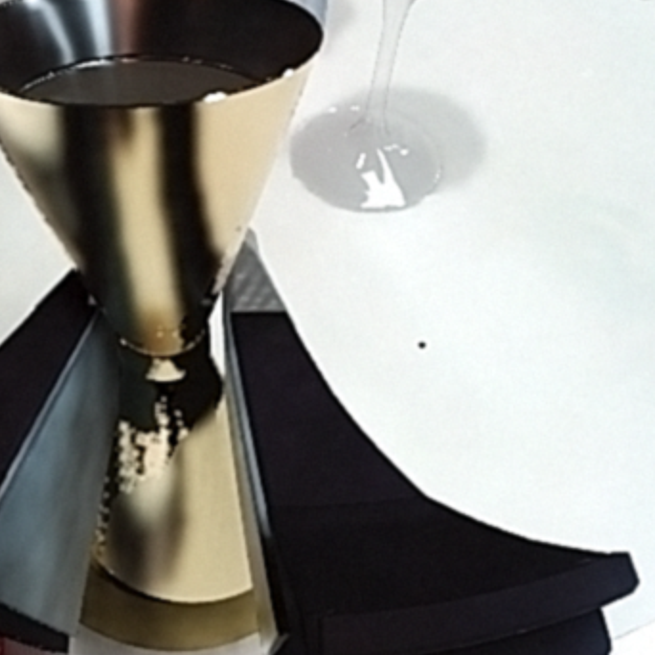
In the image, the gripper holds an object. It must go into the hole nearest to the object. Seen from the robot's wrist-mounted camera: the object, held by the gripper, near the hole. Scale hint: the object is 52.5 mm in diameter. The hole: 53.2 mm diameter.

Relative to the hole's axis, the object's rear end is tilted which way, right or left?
Left
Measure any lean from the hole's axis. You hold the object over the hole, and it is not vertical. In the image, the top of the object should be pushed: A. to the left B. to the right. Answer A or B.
B
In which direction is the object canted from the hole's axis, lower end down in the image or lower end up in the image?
Down
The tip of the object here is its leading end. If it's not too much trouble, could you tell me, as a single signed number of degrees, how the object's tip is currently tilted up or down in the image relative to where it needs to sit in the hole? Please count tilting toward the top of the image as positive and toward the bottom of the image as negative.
-12.4°
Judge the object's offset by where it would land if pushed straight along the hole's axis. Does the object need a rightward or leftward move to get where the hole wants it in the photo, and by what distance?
Leftward, 6.3 mm
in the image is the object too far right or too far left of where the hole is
too far right
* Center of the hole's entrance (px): (168, 512)
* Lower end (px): (189, 508)
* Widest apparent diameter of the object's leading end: 221 px
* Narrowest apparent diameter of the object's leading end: 175 px
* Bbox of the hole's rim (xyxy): [67, 428, 271, 602]
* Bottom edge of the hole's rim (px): (161, 601)
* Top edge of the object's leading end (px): (197, 426)
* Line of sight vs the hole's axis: 11.6°
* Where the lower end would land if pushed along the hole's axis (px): (192, 518)
